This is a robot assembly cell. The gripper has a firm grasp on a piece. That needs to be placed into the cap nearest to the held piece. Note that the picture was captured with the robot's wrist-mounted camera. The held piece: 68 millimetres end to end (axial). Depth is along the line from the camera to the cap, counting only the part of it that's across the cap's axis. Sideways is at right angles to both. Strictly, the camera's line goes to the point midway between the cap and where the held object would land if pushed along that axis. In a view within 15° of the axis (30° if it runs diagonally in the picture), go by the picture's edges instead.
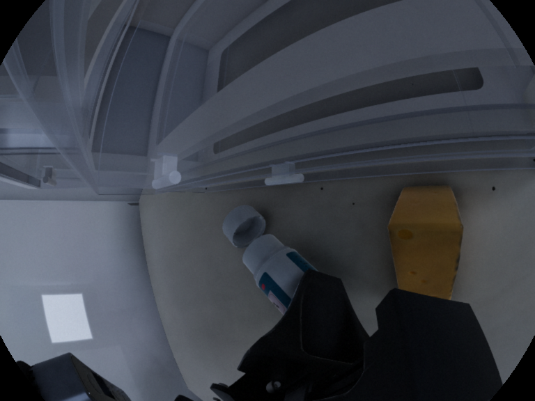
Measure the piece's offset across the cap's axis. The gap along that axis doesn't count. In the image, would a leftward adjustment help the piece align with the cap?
No

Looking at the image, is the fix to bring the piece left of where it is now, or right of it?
The fix is to bring it right.

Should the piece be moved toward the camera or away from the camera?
away from the camera

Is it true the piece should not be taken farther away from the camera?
No
